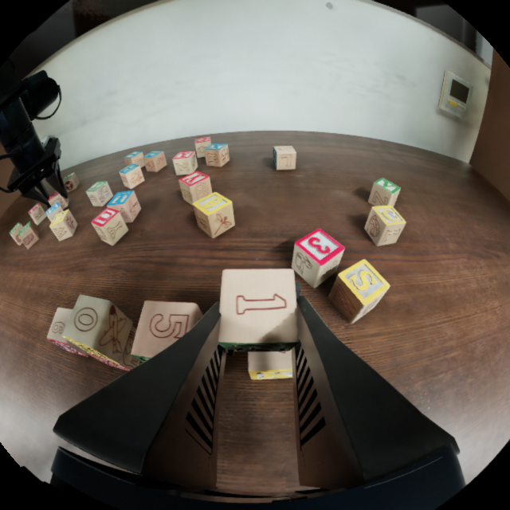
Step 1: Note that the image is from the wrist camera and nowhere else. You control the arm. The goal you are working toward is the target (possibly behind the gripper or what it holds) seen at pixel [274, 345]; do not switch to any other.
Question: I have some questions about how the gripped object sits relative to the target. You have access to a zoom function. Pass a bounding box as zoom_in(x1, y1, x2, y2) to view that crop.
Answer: zoom_in(210, 240, 360, 390)
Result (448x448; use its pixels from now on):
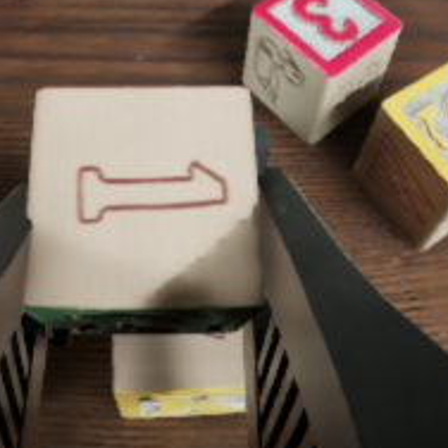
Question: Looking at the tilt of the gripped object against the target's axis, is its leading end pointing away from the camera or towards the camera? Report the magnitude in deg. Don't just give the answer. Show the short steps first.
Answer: If it were straight, the gripped object would be seen about 24° from end-on
It's seen about 13° from end-on
Its tail end leans 24 - 13 = 11° towards the camera, so its leading end points away from the camera
Answer: away, 11 degrees
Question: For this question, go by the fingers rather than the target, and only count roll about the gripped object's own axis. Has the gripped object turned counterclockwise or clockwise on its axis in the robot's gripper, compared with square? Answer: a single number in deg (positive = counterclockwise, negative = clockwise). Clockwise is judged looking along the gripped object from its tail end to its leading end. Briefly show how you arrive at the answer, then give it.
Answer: Across its leading end, its midline runs from (57, 245) to (232, 244)
Square in the fingers, that would run from (57, 246) to (232, 244)
So it's rolled about 1° clockwise
Answer: -1
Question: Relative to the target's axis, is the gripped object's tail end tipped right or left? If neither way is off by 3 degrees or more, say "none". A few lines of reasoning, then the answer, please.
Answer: Leading end at (144, 246)
20 mm back along its center line: (143, 213)
If it were straight, that would be at (141, 188)
The difference has a component of 3.2 px right
At about 7.19 px/mm, that's 3.2 / 7.19 = 0.4 mm
Its tail end leans asin(0.4 / 20) = 1° that way, so its leading end points left
Answer: none
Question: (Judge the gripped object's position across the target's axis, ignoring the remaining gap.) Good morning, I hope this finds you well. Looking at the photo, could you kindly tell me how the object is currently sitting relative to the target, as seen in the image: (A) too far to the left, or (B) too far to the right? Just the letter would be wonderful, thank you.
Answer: A
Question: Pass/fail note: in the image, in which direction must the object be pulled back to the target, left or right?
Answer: Right
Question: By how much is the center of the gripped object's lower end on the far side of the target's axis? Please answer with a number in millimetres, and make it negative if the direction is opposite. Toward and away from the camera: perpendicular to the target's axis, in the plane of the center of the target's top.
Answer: 5.8
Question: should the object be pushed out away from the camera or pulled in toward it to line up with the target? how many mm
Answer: pulled in toward the camera, 5.8 mm
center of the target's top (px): (192, 314)
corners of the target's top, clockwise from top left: (111, 246), (261, 238), (279, 384), (113, 394)
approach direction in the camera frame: [0.04, 0.66, 0.75]
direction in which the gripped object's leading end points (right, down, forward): [0.03, 0.52, 0.86]
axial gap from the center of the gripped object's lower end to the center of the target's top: 18.7 mm
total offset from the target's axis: 10.5 mm
